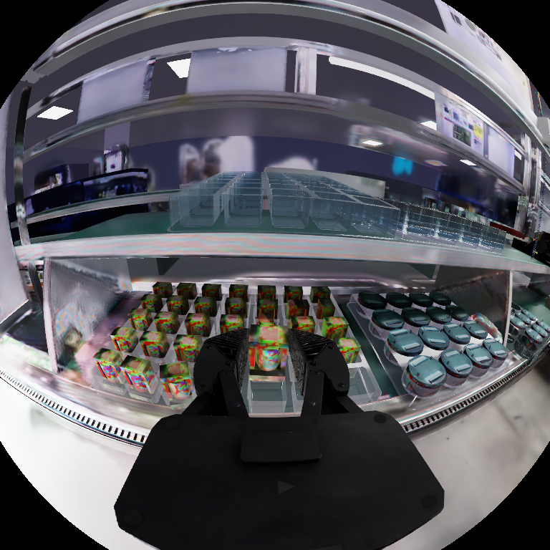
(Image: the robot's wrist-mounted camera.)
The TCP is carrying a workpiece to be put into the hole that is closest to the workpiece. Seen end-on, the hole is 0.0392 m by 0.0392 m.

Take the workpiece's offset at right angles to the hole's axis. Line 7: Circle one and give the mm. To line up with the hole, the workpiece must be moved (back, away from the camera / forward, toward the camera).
Forward, toward the camera, 2.2 mm

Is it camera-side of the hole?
No.

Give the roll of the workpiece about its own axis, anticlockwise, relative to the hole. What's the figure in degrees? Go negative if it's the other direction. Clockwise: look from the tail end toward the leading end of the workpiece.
-2

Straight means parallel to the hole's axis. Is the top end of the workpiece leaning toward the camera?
Yes

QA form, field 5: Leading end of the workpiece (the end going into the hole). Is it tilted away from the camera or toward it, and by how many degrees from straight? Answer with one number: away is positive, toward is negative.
8°
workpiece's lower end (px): [267, 368]
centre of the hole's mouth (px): [267, 385]
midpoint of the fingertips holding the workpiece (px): [268, 333]
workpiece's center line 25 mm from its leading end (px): [268, 353]
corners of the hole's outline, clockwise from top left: [248, 371], [285, 371], [287, 400], [247, 400]
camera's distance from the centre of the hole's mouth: 24.2 cm
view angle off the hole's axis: 38°
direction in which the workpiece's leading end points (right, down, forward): [-0.05, 0.85, 0.52]
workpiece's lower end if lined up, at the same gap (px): [267, 370]
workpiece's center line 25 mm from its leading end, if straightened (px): [268, 350]
